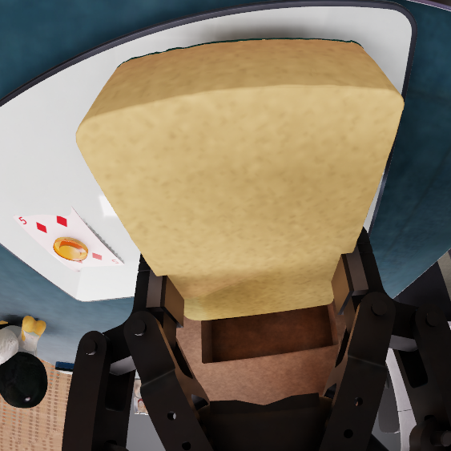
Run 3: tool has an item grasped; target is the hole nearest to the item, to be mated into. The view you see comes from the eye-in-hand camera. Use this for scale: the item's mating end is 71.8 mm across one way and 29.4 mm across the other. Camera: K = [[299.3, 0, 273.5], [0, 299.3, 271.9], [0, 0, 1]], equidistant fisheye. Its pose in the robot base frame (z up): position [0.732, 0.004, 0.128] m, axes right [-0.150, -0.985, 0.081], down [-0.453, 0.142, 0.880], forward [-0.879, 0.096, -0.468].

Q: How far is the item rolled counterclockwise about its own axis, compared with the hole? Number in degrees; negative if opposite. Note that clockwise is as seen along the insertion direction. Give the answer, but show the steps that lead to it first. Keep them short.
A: Across its leading end, its midline runs from (195, 294) to (322, 279)
Matched to the hole, that would run from (195, 294) to (322, 279)
So it's rolled about 0°
=> 0
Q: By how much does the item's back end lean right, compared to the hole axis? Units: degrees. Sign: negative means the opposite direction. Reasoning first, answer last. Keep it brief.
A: Leading end at (259, 287)
50 mm back along its center line: (252, 227)
If it were straight, that would be at (241, 227)
The difference has a component of 11.2 px right
At about 2.83 px/mm, that's 11.2 / 2.83 = 4.0 mm
Its back end leans asin(4.0 / 50) = 5° that way, so its leading end points left
=> 5
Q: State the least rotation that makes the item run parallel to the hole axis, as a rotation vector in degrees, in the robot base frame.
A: [0, 0, 5]
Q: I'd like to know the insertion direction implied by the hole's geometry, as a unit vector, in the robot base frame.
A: [-1.00, 0.07, 0.00]
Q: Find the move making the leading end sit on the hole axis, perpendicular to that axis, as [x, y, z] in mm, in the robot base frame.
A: [-0.1, -1.3, 16.2]
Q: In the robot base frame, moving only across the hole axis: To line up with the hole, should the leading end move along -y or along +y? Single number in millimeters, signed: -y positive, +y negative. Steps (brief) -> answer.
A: Move right ≈ -2.3 mm, along [-0.07, -0.97, -0.23]
Move farther from the camera ≈ -16.1 mm, along [0.02, 0.22, -0.97]
y: -2.3 × -0.97 + -16.1 × 0.22 = -1.3 mm
=> 1.3
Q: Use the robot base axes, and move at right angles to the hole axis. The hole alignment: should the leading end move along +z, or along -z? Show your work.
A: Move right ≈ -2.3 mm, along [-0.07, -0.97, -0.23]
Move farther from the camera ≈ -16.1 mm, along [0.02, 0.22, -0.97]
z: -2.3 × -0.23 + -16.1 × -0.97 = 16.1 mm
=> +z
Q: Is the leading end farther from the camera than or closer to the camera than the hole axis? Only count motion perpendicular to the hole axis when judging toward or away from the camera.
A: Farther
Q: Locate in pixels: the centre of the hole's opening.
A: (267, 327)
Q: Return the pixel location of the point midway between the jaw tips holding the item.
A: (252, 230)
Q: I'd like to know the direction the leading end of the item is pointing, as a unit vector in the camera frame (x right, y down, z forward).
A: [0.00, 0.46, 0.89]
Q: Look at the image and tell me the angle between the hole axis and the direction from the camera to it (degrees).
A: 18 degrees
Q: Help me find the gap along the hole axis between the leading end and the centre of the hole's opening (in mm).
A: 15.8 mm
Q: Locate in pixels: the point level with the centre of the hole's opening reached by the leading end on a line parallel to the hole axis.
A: (262, 299)
